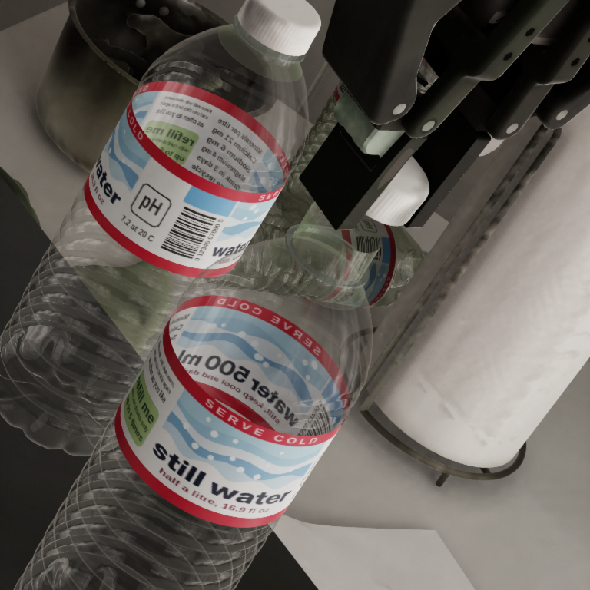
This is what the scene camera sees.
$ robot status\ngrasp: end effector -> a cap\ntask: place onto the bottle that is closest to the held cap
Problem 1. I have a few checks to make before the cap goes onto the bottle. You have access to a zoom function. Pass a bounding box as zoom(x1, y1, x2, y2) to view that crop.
zoom(260, 100, 490, 330)
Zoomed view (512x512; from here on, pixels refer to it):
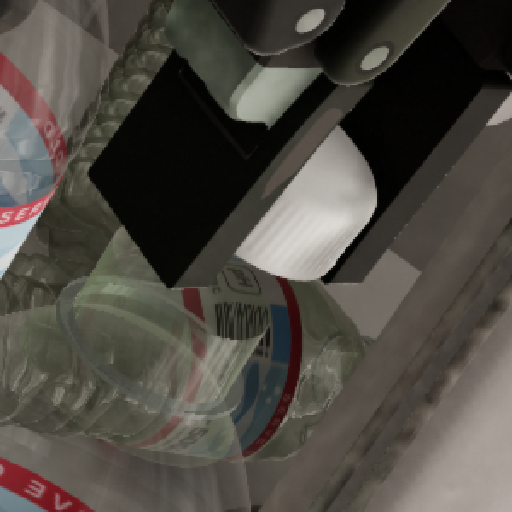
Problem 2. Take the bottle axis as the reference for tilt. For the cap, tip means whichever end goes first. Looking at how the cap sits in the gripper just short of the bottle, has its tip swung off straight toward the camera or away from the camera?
Its tip has swung 1.5° away from the camera.
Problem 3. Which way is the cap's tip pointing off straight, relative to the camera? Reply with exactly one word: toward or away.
away
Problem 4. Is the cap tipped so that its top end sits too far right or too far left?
right
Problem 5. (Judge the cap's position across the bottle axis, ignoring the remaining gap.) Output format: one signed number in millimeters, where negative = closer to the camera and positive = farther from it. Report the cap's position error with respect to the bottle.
3.6
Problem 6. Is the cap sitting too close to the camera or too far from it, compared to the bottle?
Too far
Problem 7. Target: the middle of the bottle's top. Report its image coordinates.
(153, 342)
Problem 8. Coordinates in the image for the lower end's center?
(250, 204)
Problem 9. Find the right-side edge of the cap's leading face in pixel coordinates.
(330, 267)
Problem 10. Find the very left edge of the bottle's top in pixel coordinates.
(64, 286)
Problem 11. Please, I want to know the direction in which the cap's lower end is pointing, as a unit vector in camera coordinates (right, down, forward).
[-0.55, 0.66, 0.52]
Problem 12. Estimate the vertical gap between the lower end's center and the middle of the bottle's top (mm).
23.3
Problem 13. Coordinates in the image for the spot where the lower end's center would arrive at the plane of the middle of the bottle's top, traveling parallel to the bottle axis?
(167, 335)
